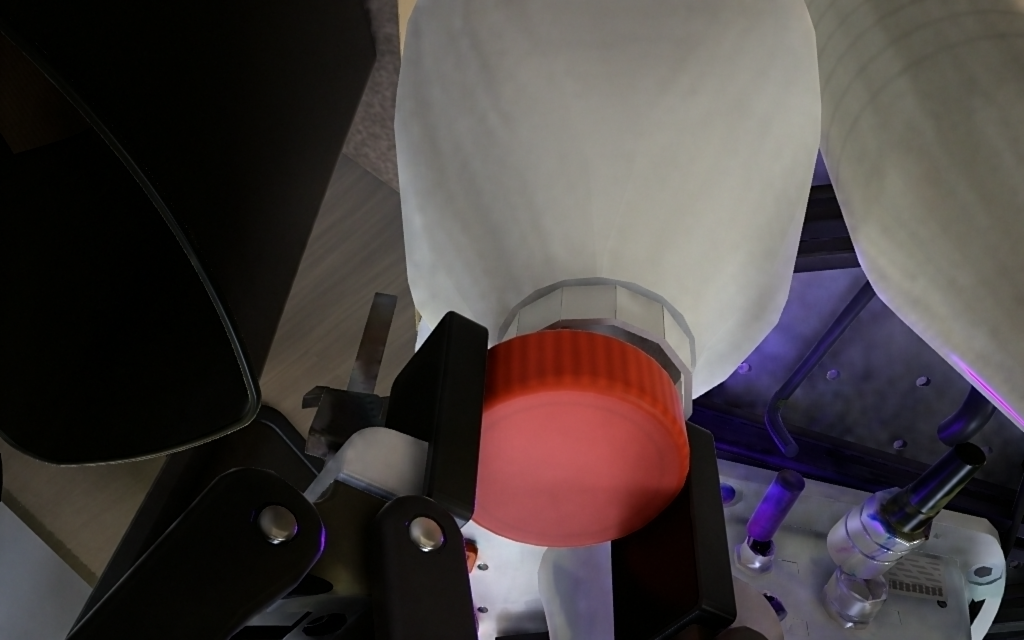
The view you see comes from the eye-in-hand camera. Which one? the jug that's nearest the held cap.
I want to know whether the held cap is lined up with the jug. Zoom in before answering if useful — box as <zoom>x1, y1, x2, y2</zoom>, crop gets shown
<zoom>310, 180, 770, 640</zoom>
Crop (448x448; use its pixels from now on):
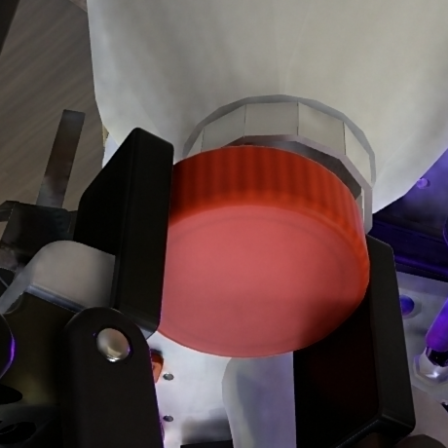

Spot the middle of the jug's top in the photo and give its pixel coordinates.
(276, 211)

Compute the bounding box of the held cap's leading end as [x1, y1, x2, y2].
[130, 141, 360, 304]

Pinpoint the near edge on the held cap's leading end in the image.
(248, 140)

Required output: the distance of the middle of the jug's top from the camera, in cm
16.6 cm

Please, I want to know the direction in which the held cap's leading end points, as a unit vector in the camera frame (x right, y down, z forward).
[0.01, -0.64, 0.77]

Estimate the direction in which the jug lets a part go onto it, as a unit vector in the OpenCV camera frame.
[0.09, -0.60, 0.79]

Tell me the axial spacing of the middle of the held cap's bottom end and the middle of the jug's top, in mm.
4.7

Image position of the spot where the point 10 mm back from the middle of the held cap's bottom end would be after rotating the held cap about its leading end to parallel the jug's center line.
(241, 270)

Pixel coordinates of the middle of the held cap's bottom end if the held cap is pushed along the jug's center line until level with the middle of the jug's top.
(246, 211)

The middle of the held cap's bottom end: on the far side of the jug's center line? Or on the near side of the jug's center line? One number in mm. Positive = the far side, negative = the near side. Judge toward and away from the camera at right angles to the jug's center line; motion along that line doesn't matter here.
0.4

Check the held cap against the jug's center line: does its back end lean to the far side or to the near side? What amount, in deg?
2 deg to the far side

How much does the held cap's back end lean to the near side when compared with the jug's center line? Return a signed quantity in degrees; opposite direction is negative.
-2

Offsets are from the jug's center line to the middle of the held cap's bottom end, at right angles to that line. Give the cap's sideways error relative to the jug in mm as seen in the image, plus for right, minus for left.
-5.3 mm

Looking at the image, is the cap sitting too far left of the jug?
Yes

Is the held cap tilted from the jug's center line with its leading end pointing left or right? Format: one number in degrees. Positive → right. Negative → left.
-4

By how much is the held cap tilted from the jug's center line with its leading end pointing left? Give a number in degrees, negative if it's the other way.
4
